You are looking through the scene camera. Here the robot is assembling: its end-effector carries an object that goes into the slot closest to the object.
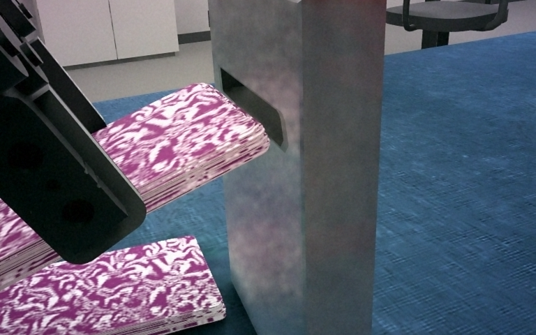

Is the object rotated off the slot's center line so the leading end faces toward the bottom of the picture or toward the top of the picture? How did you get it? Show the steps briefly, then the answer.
Leading end at (236, 108)
50 mm back along its center line: (83, 184)
If it were straight, that would be at (64, 132)
The difference has a component of 54.1 px toward the bottom of the picture
At about 3.55 px/mm, that's 54.1 / 3.55 = 15.2 mm
Its rear end leans asin(15.2 / 50) = 18° that way, so its leading end points toward the top of the picture
Answer: up
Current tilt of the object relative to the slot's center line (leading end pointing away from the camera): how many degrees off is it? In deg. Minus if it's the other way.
-2
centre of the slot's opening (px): (246, 100)
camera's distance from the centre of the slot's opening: 16.8 cm
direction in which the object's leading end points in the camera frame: [0.87, -0.46, 0.20]
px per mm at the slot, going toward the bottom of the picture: 3.2
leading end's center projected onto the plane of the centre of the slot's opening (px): (250, 106)
